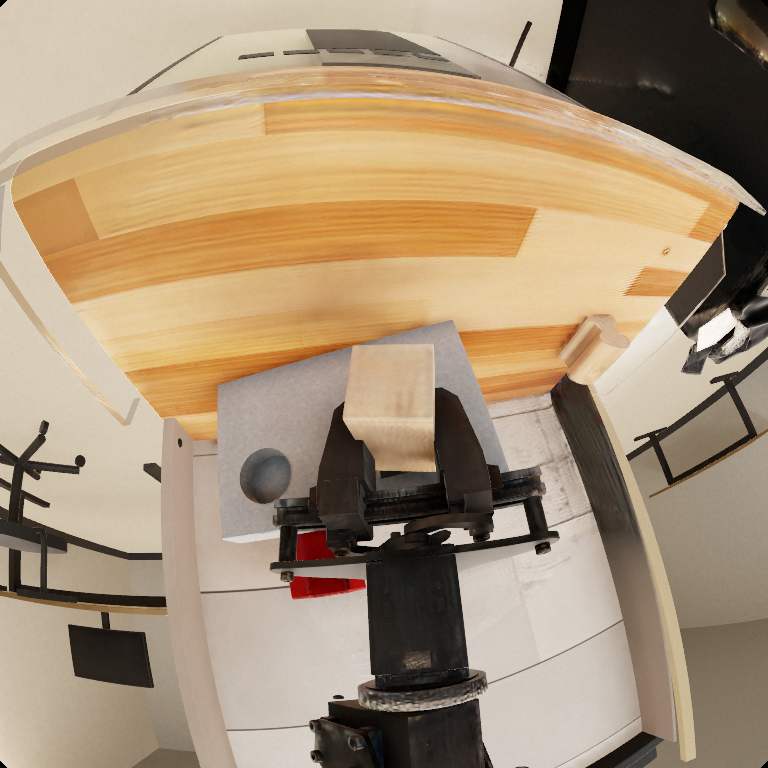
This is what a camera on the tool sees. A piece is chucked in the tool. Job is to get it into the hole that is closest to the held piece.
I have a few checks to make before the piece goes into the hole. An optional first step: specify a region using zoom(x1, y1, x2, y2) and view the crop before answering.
zoom(340, 350, 520, 530)
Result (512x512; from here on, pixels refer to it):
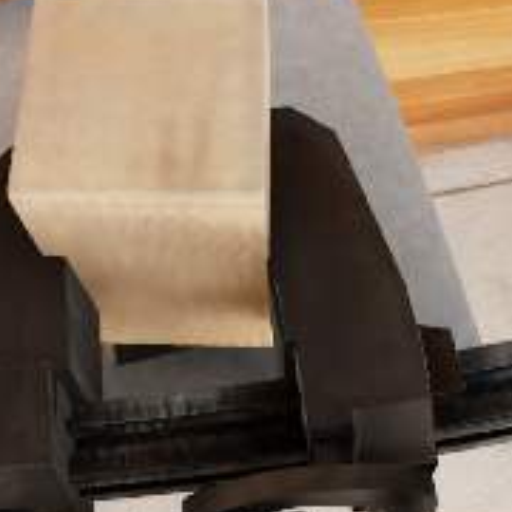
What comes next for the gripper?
Turn the piece 16.3° counterclockwise, as seen from its rear end. Shift the piece 2 mm left and 2 mm away from the camera. Then guide it straight in.
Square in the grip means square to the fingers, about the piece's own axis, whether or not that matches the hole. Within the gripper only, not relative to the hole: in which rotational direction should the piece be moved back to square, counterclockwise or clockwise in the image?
Counterclockwise
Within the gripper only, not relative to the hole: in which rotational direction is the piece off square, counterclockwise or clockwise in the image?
Clockwise
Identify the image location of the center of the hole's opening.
(177, 262)
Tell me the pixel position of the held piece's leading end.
(188, 262)
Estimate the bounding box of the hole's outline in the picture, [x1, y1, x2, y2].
[74, 161, 286, 368]
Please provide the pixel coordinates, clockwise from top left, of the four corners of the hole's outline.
(74, 205), (240, 161), (286, 322), (109, 368)
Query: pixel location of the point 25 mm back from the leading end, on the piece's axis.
(173, 204)
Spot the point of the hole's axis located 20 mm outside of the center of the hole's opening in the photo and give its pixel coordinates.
(162, 220)
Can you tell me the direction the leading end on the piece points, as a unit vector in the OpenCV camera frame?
[0.14, 0.48, 0.86]
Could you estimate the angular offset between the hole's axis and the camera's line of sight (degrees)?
20.3°
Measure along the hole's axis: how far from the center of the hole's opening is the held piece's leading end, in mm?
3 mm
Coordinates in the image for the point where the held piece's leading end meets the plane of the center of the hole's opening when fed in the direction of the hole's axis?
(190, 268)
